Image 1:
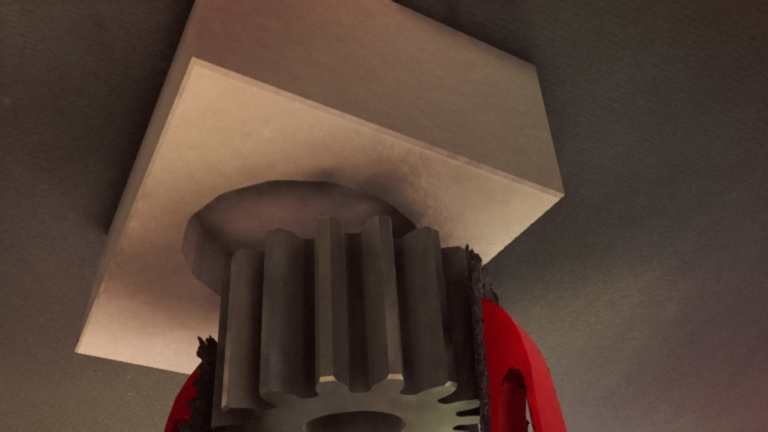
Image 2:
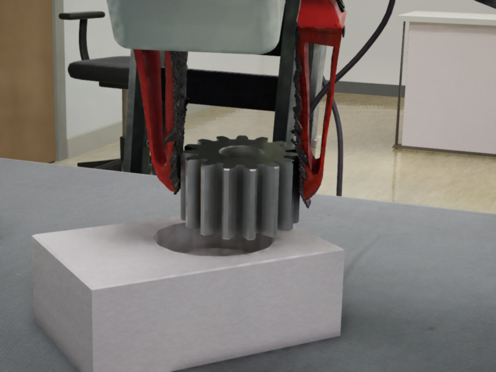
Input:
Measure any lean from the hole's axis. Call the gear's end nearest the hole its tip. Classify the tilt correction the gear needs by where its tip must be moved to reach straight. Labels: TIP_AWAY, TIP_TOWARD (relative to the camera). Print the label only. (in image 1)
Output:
TIP_AWAY
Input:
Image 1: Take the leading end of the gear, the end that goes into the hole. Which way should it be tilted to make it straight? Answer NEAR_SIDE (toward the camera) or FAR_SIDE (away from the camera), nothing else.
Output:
FAR_SIDE
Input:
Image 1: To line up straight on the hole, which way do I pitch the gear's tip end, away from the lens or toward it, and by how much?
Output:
Away from the lens, 3.9°
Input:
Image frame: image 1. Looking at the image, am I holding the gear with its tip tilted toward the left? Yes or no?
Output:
Yes
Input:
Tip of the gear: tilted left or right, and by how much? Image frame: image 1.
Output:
Left by 2.8°
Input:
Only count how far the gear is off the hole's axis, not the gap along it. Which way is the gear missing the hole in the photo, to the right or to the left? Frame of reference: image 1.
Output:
It's missing it to the right.
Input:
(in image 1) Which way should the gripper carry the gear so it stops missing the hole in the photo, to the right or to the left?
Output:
It should carry it to the left.
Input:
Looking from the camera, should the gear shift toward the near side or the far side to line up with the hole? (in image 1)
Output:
Far side
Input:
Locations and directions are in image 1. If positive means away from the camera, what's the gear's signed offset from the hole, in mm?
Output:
-4.6 mm
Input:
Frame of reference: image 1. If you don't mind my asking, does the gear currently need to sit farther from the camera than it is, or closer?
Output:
farther
